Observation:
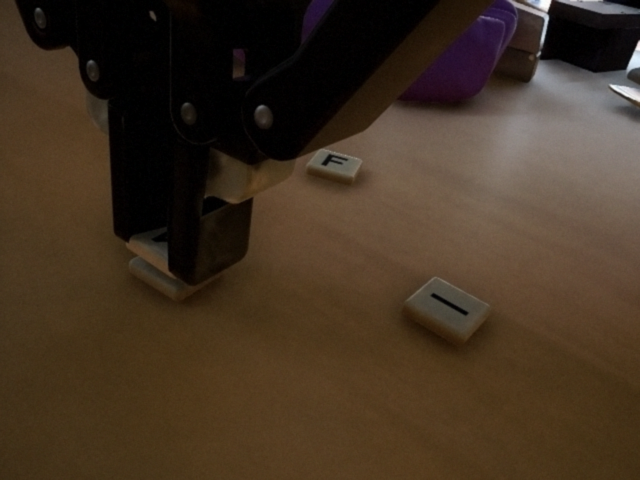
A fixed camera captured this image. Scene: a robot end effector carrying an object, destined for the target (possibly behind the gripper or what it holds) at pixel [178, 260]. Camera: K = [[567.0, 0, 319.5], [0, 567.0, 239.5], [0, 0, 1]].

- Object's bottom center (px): (176,255)
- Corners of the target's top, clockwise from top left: (126,259), (179,233), (228,261), (178,292)
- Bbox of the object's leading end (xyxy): [122, 233, 226, 281]
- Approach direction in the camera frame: [-0.15, 0.83, 0.54]
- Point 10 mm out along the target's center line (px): (179,229)
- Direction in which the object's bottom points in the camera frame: [-0.27, 0.88, 0.39]
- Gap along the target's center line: 4 mm
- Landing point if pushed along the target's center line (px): (175,268)
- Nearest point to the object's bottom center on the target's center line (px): (179,247)
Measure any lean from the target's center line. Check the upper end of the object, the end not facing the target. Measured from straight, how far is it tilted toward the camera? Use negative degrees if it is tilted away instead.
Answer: -7.3°
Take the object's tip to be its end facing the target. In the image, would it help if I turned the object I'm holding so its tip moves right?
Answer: Yes
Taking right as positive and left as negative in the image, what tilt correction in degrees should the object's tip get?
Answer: 8.7°
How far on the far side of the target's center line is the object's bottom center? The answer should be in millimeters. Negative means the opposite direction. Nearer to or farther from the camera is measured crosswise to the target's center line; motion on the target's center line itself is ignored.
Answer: -4
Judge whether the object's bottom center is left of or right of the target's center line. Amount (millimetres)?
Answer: Left, 1 mm
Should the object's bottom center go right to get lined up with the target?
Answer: Yes
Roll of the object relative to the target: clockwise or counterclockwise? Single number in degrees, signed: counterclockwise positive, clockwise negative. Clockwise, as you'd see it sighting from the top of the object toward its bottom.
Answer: -2.1
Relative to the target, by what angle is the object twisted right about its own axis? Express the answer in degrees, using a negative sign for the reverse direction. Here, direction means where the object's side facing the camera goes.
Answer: -2.1
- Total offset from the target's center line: 4 mm
